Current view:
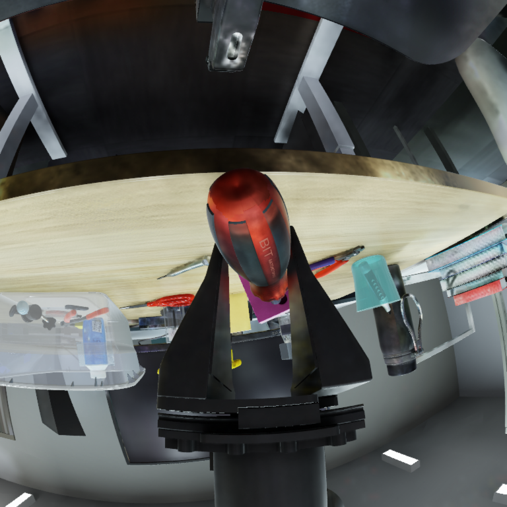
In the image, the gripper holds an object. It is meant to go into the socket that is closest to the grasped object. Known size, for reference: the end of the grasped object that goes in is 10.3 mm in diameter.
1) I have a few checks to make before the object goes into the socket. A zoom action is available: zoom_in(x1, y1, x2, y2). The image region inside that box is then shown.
zoom_in(240, 230, 340, 330)
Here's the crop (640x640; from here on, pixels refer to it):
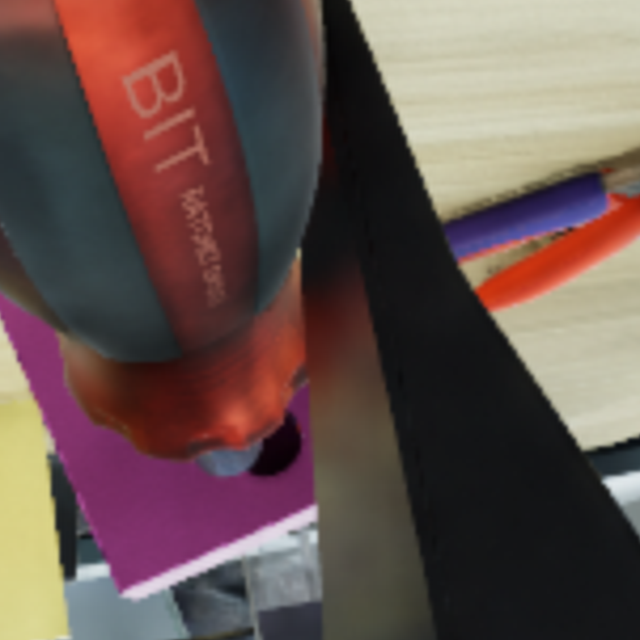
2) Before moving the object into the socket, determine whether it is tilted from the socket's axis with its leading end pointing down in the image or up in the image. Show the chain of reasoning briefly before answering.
Leading end at (225, 441)
50 mm back along its center line: (191, 340)
If it were straight, that would be at (193, 381)
The difference has a component of 41.3 px up in the image
At about 8.94 px/mm, that's 41.3 / 8.94 = 4.6 mm
Its tail end leans asin(4.6 / 50) = 5° that way, so its leading end points down in the image
Final answer: down
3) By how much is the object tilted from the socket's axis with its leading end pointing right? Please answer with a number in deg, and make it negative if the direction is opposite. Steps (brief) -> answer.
Leading end at (225, 441)
50 mm back along its center line: (191, 340)
If it were straight, that would be at (193, 381)
The difference has a component of 1.8 px left
At about 9.13 px/mm, that's 1.8 / 9.13 = 0.2 mm
Its tail end leans asin(0.2 / 50) = 0° that way
Final answer: 0
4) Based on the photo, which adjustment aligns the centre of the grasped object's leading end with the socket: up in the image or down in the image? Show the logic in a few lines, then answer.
Leading end at (225, 441), socket at (264, 439)
Gap along the axis ≈ 14.6 mm
Pushed straight in, it lands at (232, 454)
Its miss has a component of 14.0 px down in the image
Scale that way ≈ 6.69 px/mm
Offset = 14.0 / 6.69 = 2.1 mm
Final answer: up
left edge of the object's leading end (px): (188, 442)
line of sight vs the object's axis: 14°
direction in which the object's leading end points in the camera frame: [0.15, 0.39, 0.91]
